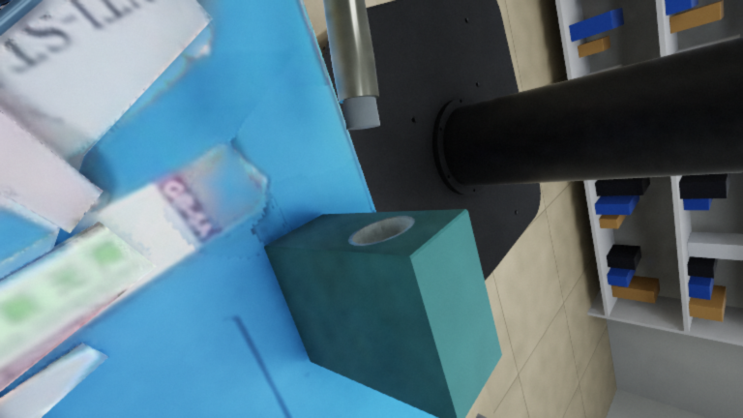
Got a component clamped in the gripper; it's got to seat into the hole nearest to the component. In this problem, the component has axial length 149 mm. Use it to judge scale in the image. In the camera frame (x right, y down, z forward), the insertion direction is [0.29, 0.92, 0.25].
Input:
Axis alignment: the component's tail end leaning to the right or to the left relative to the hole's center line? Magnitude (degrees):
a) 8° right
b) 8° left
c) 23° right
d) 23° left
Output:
a
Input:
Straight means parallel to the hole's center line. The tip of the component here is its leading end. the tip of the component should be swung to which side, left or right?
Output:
right
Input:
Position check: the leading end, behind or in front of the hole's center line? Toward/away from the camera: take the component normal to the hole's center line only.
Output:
In front
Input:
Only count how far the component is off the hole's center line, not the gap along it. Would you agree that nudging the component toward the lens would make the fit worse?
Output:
Yes
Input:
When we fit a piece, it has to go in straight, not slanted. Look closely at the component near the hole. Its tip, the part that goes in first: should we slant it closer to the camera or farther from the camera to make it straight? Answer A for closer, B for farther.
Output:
B
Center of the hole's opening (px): (381, 229)
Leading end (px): (363, 127)
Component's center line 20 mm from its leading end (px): (348, 32)
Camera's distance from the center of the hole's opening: 8.8 cm
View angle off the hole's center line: 72°
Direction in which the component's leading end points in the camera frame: [0.15, 0.98, 0.12]
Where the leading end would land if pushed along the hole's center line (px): (394, 230)
